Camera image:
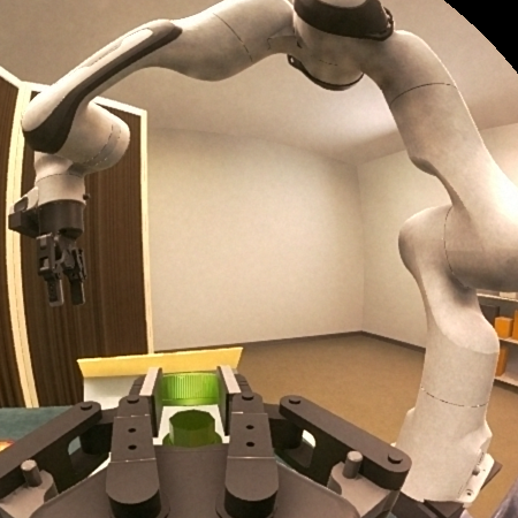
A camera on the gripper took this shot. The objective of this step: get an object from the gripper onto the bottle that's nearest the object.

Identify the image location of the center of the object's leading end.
(190, 405)
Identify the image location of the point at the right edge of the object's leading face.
(219, 404)
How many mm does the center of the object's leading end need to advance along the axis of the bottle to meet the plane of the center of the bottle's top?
8.0 mm
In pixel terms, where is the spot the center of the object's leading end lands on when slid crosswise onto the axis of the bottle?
(191, 405)
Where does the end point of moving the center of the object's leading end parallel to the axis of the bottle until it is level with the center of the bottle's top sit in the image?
(190, 419)
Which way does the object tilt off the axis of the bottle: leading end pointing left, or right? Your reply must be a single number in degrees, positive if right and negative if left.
0.4
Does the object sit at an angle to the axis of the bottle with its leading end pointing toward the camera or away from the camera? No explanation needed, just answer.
Toward
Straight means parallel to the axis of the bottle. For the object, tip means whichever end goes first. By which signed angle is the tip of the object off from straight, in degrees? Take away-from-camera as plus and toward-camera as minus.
-26.0°
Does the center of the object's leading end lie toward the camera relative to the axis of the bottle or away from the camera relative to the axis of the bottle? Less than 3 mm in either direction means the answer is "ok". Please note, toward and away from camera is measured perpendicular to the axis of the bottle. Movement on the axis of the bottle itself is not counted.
ok
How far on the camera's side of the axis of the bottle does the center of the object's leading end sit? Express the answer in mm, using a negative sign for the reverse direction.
-0.1
